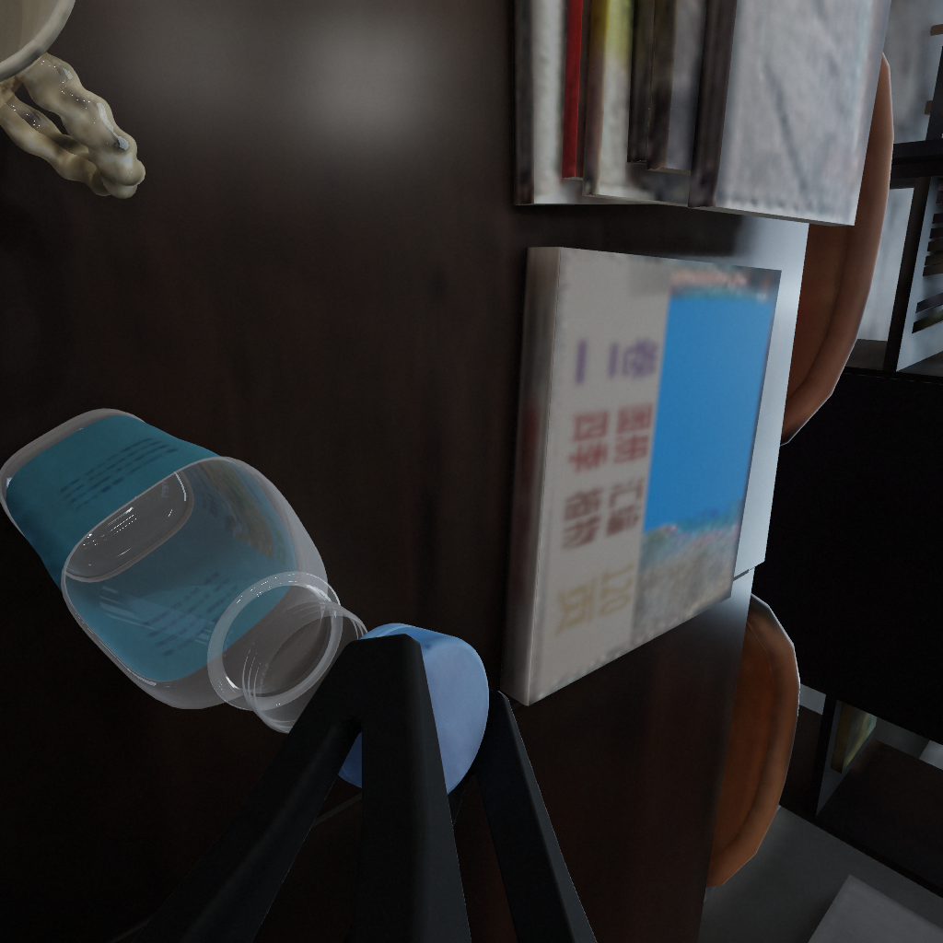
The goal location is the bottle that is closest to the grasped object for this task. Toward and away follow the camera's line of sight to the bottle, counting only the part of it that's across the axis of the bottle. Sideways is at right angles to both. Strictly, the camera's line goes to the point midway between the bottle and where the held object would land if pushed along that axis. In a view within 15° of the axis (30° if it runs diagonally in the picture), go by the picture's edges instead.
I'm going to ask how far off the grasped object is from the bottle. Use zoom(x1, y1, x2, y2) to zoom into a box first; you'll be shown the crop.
zoom(210, 550, 520, 860)
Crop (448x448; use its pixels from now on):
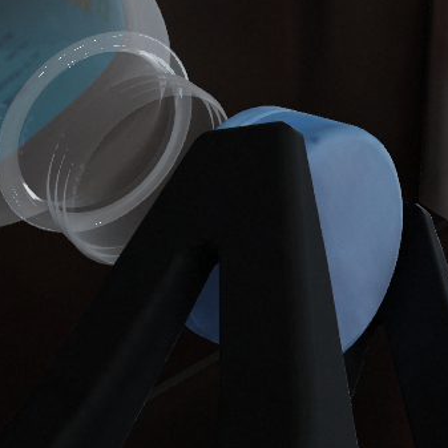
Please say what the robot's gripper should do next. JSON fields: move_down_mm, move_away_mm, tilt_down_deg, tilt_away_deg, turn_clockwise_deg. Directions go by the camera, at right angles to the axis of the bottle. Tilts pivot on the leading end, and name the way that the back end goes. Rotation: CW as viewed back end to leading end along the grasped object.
{"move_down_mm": 3.3, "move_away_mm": -5.2, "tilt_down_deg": 13, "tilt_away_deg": 2, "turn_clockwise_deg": 0}
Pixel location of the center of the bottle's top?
(156, 178)
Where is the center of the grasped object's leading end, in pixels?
(248, 218)
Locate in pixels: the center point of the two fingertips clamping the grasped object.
(322, 168)
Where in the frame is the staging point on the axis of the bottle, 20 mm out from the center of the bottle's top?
(239, 246)
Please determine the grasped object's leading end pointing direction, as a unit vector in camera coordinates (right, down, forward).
[-0.78, -0.03, 0.62]
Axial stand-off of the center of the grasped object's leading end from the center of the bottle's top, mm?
13.8 mm
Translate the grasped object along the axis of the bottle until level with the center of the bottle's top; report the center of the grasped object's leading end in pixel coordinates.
(192, 175)
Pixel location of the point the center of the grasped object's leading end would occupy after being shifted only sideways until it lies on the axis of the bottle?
(211, 223)
